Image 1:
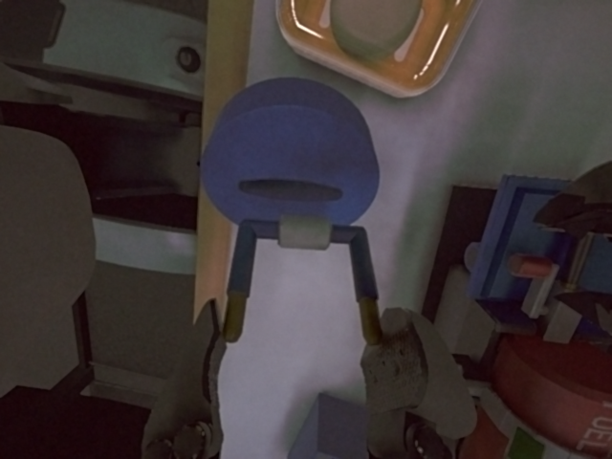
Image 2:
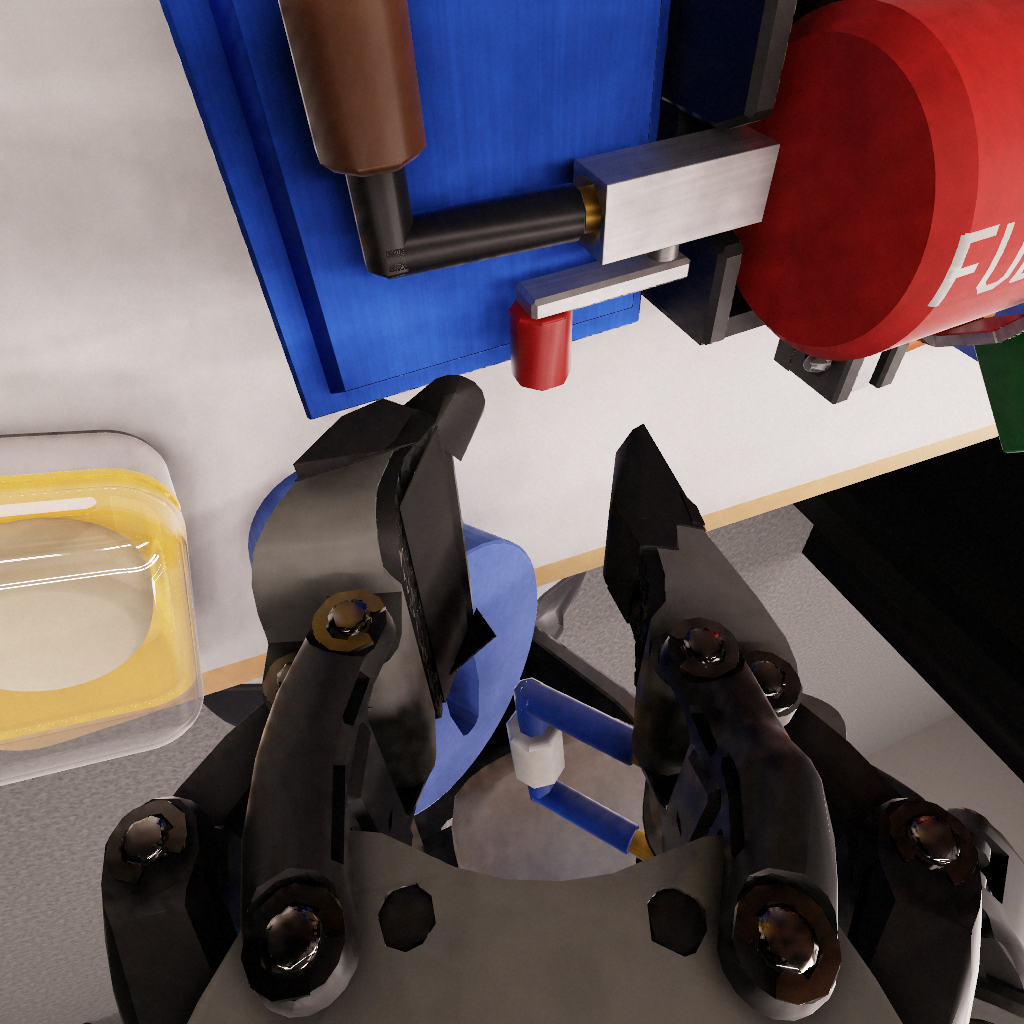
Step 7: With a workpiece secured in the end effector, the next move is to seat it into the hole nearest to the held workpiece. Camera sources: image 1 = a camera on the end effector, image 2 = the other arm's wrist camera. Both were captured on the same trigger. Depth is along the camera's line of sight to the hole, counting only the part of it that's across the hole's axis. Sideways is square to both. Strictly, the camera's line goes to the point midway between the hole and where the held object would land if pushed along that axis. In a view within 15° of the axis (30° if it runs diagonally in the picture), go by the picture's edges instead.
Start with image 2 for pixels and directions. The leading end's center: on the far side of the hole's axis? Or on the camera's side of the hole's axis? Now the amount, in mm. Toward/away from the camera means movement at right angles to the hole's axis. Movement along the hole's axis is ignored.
13 mm to the camera's side

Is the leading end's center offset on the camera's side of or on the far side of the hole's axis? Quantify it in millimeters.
13 mm to the camera's side

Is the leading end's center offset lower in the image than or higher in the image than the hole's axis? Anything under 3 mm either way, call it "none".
Lower
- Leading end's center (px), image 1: (304, 219)
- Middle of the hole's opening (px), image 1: (291, 190)
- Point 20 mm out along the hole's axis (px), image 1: (289, 212)
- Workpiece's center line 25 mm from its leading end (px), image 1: (304, 256)
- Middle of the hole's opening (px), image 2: (460, 679)
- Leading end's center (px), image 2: (515, 734)
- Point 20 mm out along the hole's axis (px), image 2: (501, 701)
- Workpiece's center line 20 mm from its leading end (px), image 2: (563, 760)
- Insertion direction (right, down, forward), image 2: [-0.83, -0.30, 0.47]
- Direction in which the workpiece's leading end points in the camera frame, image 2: [-0.83, -0.29, 0.47]
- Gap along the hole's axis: 36 mm
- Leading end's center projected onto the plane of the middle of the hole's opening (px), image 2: (438, 692)
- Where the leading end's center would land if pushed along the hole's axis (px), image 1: (304, 177)
